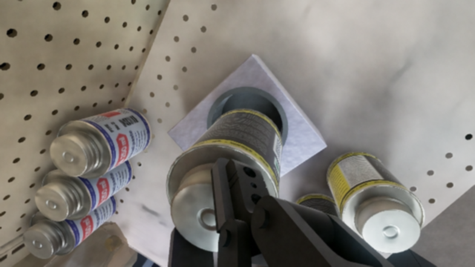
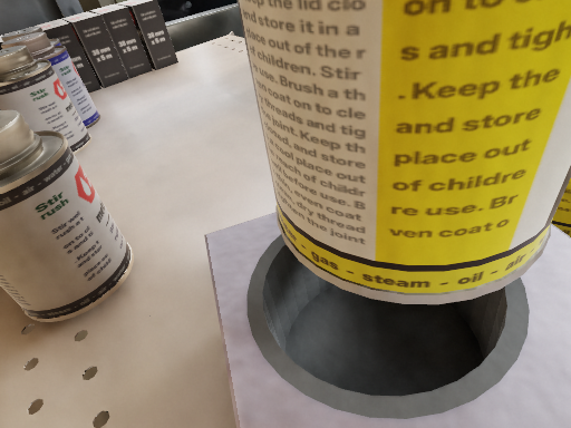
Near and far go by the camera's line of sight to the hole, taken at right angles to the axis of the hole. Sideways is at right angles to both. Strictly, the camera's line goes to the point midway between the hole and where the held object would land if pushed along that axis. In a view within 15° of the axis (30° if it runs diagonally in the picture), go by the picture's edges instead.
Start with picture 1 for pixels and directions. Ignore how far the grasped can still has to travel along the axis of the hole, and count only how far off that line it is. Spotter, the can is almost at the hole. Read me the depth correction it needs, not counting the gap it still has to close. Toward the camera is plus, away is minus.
+4.5 mm
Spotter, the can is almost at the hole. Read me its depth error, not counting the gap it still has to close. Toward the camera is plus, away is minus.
-4.5 mm
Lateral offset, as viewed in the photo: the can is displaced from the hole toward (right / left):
Right
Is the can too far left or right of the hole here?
right
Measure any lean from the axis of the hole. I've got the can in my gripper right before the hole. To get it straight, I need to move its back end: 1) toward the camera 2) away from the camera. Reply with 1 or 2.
1
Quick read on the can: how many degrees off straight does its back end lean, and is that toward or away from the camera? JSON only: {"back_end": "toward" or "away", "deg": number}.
{"back_end": "away", "deg": 3}
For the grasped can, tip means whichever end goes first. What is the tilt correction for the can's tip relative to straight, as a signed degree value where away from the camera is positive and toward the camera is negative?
+3°
